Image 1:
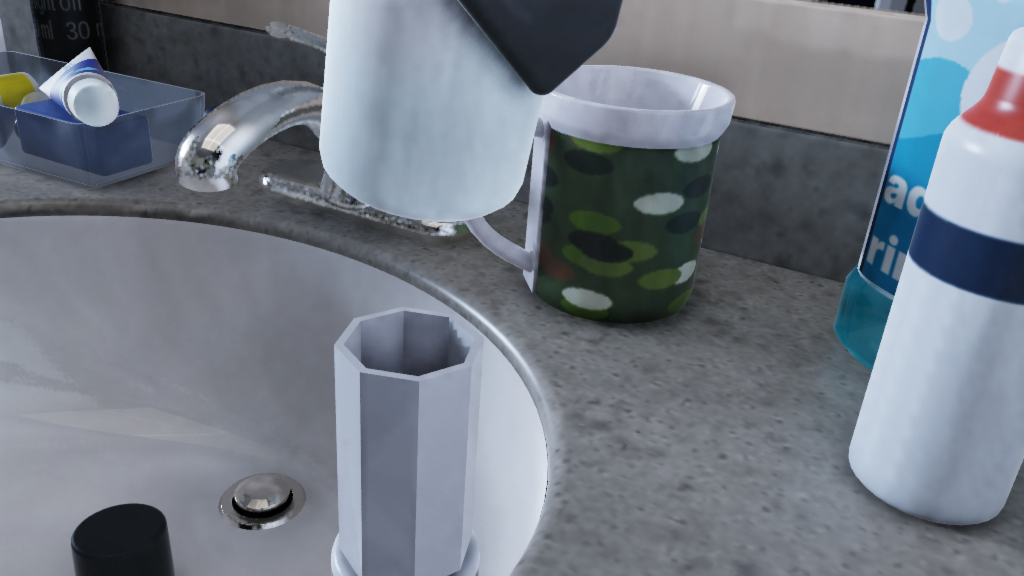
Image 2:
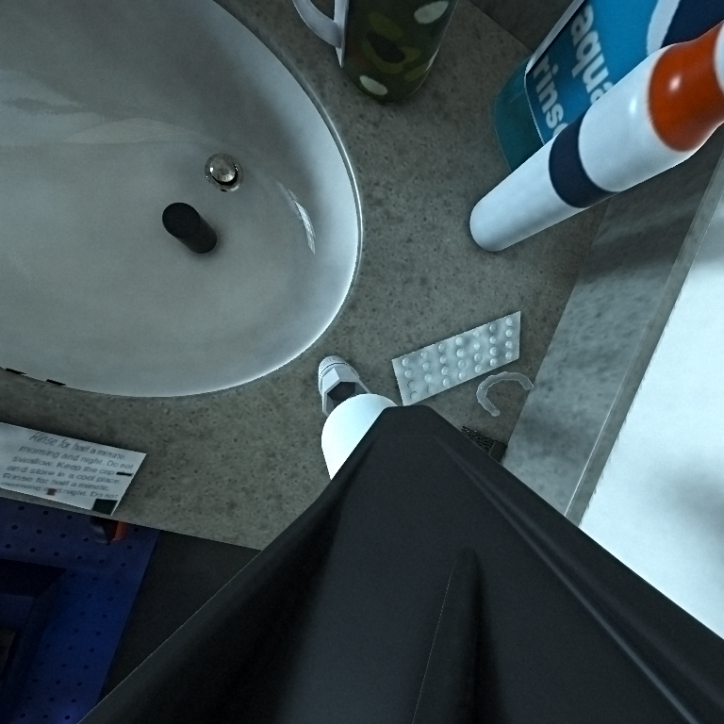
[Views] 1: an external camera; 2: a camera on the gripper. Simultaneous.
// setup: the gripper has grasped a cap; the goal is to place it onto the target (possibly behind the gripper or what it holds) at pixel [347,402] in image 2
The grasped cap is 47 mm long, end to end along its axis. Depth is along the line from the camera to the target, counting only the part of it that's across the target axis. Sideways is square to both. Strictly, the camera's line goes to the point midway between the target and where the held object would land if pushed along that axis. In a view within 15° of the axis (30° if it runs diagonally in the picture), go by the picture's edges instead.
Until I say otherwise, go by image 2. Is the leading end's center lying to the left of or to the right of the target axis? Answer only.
right
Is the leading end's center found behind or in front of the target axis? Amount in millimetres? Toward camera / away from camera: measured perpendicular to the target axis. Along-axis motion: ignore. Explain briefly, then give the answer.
Image 2: leading end at [362, 431], target at [347, 402]
Image 1: leading end at [421, 172], target at [410, 341]
Let g be the gap along the axis, d the offset away from image 2's camera, and s the offset to the right in image 2
s ≈ 0.6 mm
In image 2 it looks 11.2 mm out along the axis: 0.29 g + 0.96 d - 0.01 s = 11.2
In image 1 it looks 24.9 mm out along the axis: 0.87 g - 0.49 d + 0.11 s = 24.9
Solving: g = 30.0 mm, d = 2.6 mm
Answer: behind, 2.6 mm
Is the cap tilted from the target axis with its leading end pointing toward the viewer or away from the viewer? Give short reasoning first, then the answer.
If it were straight, the cap would be seen about 24° from end-on
It's seen about 36° from end-on
Its back end leans 36 - 24 = 12° away from the viewer, so its leading end points toward the viewer
Answer: toward
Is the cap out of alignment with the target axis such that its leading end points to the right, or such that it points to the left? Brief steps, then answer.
Leading end at [362, 431]
10 mm back along its center line: [372, 447]
If it were straight, that would be at [368, 443]
The difference has a component of 2.3 px to the right
At about 3.2 px/mm, that's 2.3 / 3.2 = 0.7 mm
Its back end leans asin(0.7 / 10) = 4° that way, so its leading end points to the left
Answer: left
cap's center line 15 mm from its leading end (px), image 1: [436, 77]
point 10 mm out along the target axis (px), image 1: [411, 287]
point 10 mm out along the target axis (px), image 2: [350, 408]
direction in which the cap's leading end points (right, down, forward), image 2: [-0.32, -0.25, 0.92]
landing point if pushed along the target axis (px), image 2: [351, 407]
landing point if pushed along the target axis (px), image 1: [417, 348]
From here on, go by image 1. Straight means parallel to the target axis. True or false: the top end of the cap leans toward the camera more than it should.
True
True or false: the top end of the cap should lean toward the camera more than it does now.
False
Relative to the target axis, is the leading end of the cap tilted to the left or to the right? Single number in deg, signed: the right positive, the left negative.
-7
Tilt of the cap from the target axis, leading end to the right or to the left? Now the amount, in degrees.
left, 7 degrees
